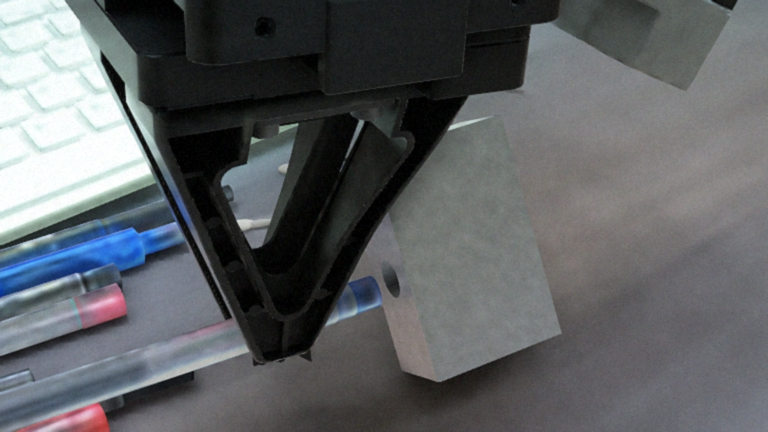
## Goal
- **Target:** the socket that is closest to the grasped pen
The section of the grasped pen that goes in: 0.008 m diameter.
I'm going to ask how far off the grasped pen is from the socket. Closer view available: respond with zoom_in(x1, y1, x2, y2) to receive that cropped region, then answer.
zoom_in(320, 230, 420, 330)
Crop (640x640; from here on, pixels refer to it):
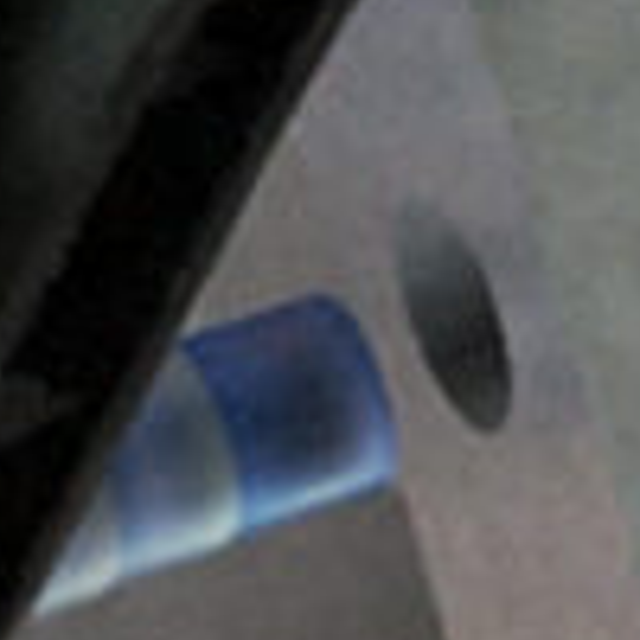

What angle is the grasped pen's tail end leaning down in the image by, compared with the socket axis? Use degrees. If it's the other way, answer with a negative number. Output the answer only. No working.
-2

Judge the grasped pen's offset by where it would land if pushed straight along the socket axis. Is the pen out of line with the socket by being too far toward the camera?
No
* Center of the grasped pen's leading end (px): (361,387)
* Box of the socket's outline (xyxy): [393, 190, 511, 435]
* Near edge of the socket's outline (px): (493,297)
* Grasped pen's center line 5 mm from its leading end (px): (238,427)
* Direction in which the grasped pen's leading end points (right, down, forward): [0.89, -0.27, 0.37]
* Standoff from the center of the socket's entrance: 3.1 mm
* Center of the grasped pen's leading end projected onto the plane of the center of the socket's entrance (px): (436,360)
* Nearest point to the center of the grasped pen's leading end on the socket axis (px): (376,339)
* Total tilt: 2°
